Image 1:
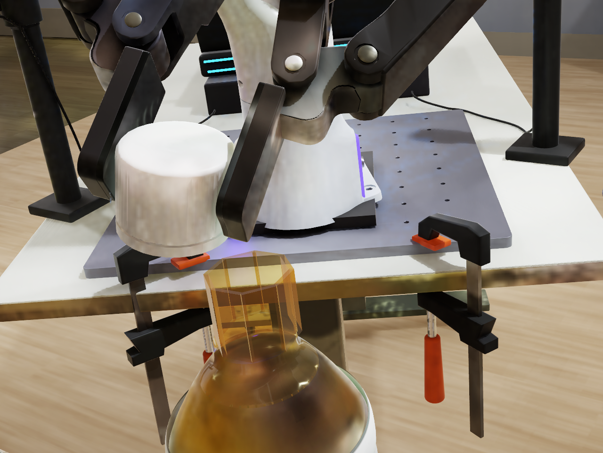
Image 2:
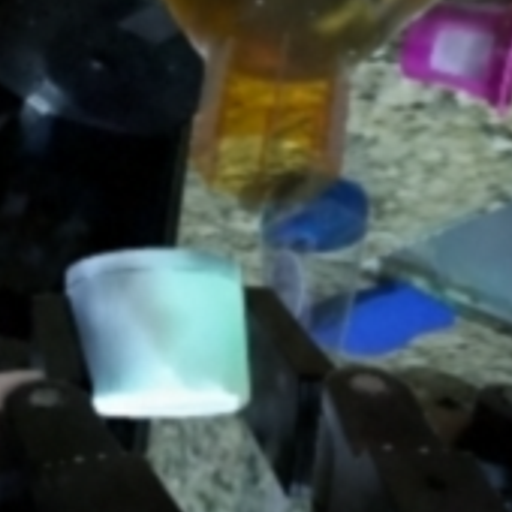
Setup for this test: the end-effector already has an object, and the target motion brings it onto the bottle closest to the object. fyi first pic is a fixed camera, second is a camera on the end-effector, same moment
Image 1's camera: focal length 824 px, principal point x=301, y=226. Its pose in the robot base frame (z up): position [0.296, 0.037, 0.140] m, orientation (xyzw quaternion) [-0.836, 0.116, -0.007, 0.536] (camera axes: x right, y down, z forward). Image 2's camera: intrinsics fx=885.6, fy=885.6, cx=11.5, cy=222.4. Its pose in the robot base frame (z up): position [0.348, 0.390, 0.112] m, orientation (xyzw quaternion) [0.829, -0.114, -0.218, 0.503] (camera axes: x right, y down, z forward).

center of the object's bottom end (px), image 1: x=174, y=224
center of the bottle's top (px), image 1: x=248, y=271
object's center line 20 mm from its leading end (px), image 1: x=174, y=160
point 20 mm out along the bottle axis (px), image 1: x=238, y=209
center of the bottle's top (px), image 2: x=262, y=169
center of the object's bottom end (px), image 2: x=152, y=272
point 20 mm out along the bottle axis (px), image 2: x=247, y=269
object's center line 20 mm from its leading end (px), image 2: x=155, y=380
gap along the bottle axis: 20 mm
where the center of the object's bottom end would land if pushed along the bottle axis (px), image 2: x=171, y=177
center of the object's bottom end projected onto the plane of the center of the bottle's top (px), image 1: x=187, y=288
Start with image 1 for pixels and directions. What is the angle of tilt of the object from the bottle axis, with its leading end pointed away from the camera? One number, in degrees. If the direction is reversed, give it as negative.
11
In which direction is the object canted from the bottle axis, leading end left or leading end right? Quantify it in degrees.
left, 10°
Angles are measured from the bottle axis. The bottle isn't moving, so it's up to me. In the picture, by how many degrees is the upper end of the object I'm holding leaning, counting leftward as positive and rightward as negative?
-10°
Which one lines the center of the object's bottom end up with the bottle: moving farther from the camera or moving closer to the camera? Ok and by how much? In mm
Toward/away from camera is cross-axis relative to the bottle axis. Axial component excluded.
farther, 4 mm
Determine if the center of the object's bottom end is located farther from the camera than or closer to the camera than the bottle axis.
closer
